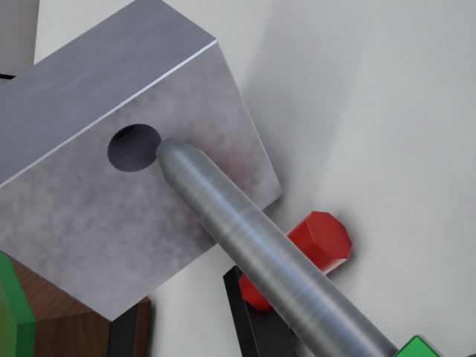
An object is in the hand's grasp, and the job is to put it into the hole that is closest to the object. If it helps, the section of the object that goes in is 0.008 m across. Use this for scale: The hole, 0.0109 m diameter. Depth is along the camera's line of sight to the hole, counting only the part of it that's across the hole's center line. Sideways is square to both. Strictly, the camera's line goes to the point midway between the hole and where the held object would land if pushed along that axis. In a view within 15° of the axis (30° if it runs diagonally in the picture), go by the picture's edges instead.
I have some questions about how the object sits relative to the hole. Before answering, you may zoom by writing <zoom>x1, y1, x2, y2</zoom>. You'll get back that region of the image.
<zoom>50, 20, 320, 290</zoom>
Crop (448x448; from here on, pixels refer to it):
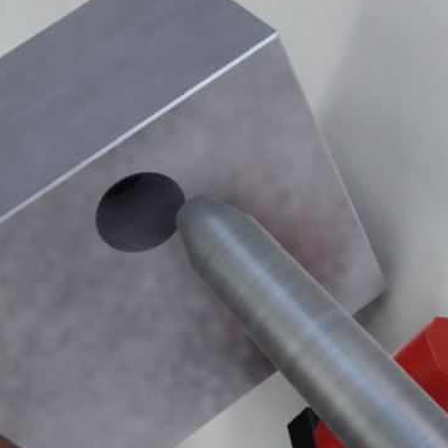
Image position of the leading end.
[193, 211]
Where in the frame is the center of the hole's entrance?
[141, 213]
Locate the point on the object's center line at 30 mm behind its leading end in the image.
[382, 416]
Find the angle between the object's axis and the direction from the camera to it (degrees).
50°
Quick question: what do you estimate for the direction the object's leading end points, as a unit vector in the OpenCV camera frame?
[-0.61, -0.61, 0.51]
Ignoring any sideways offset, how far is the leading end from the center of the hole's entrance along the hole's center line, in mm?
10 mm
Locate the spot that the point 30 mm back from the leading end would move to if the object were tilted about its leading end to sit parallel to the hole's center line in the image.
[344, 407]
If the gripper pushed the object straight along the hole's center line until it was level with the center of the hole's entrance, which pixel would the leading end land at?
[159, 166]
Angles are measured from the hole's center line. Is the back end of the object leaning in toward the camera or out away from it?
away
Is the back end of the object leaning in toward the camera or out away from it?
away
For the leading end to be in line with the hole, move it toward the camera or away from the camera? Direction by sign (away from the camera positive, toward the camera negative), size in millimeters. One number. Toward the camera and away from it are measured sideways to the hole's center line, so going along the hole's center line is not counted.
4
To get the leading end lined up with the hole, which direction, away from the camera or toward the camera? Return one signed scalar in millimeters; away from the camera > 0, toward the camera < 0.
4
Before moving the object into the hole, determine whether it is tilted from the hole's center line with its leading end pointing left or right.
Left
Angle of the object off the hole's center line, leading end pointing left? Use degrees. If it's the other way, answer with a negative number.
4
